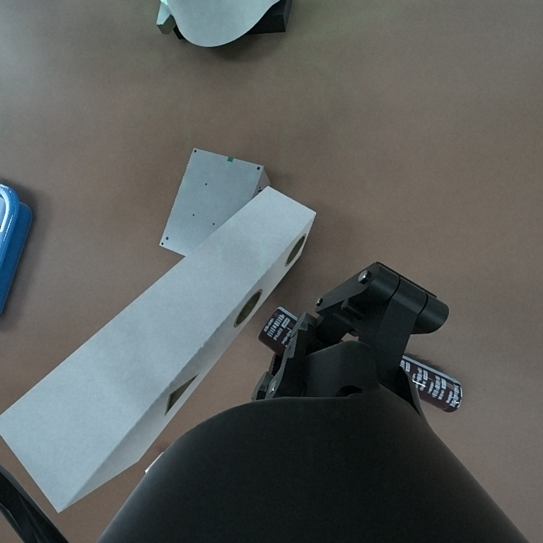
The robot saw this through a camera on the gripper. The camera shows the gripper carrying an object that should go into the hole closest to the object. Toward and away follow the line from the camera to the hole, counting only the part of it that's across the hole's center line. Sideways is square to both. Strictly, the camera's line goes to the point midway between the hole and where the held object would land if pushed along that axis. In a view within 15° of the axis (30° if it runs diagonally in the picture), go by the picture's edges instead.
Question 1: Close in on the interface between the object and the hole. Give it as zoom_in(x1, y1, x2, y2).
zoom_in(210, 280, 310, 380)
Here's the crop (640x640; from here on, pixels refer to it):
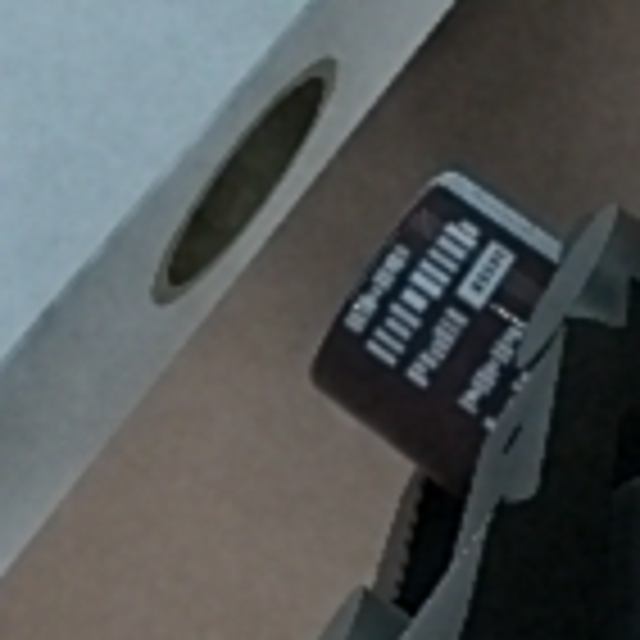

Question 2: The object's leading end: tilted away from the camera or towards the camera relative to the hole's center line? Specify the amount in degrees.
Away, 1°

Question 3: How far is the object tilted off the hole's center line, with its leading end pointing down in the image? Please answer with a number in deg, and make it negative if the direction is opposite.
0

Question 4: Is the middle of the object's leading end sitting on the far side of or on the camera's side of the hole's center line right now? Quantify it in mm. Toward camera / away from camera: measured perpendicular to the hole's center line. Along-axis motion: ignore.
Hard to tell from this view: somewhere between 14.0 mm to the camera's side and 1.0 mm to the camera's side. I'd look again from closer, or from another side.
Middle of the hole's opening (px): (249, 180)
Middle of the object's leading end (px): (377, 272)
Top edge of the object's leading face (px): (448, 168)
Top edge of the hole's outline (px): (323, 78)
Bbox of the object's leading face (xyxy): [302, 168, 448, 380]
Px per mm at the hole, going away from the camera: 1.5
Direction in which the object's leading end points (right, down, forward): [-0.82, -0.53, 0.23]
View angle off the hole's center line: 78°

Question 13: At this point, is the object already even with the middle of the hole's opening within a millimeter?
No
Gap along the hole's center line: 21.6 mm
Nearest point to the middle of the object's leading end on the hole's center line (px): (379, 275)
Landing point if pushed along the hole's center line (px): (246, 176)
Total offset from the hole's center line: 3.3 mm
